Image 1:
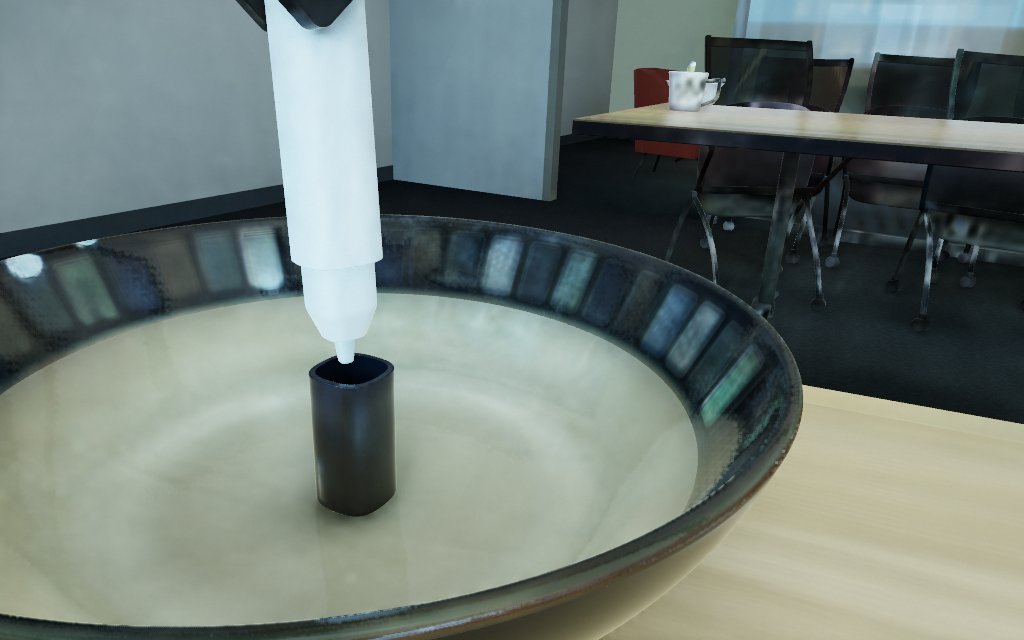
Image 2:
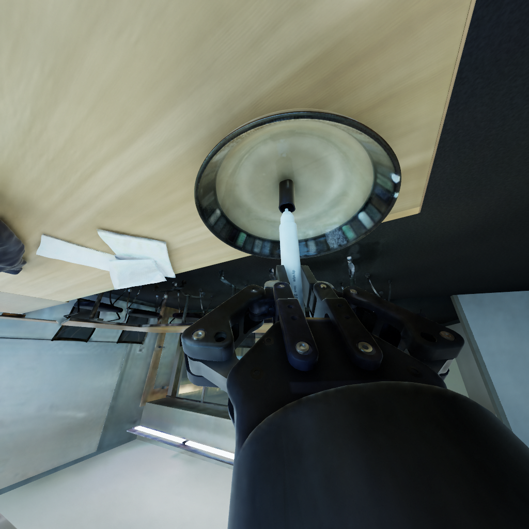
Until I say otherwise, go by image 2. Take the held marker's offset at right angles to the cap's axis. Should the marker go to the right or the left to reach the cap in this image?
The right
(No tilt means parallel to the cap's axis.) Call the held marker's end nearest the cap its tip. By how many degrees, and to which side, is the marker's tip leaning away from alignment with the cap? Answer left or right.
2 degrees, left
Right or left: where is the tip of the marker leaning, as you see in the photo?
left
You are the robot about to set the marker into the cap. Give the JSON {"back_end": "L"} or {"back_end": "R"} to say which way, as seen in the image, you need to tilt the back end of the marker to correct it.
{"back_end": "L"}
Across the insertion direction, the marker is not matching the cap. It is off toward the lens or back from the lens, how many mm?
Toward the lens, 1.9 mm.
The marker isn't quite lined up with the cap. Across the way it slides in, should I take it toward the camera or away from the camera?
away
